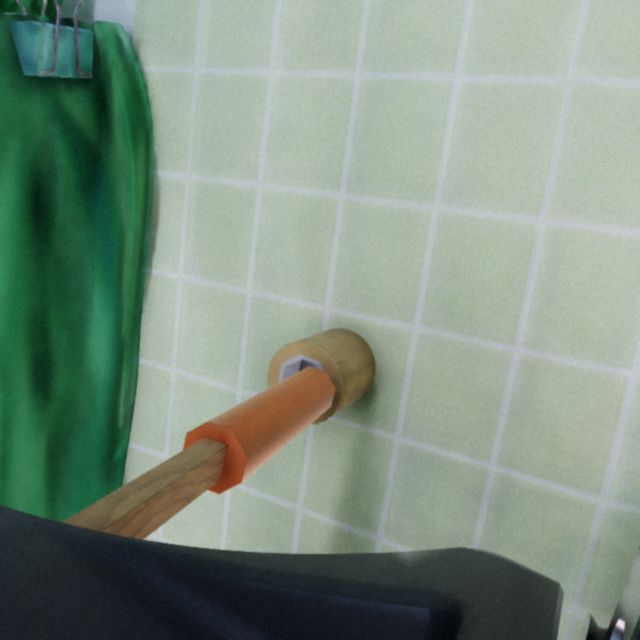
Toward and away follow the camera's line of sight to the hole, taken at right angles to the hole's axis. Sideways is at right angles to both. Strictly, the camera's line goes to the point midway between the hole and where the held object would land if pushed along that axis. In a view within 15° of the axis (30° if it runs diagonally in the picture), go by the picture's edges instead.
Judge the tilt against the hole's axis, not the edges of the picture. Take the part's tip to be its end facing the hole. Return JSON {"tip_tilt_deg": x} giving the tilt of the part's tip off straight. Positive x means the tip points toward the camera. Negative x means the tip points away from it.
{"tip_tilt_deg": -9}
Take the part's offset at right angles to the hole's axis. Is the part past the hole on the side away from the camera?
No
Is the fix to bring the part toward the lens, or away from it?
Away from the lens, 8 mm.
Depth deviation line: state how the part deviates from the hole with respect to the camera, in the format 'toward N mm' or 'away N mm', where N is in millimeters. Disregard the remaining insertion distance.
toward 8 mm
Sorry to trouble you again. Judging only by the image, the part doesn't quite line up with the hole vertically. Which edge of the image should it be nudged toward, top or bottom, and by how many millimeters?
Top, 4 mm
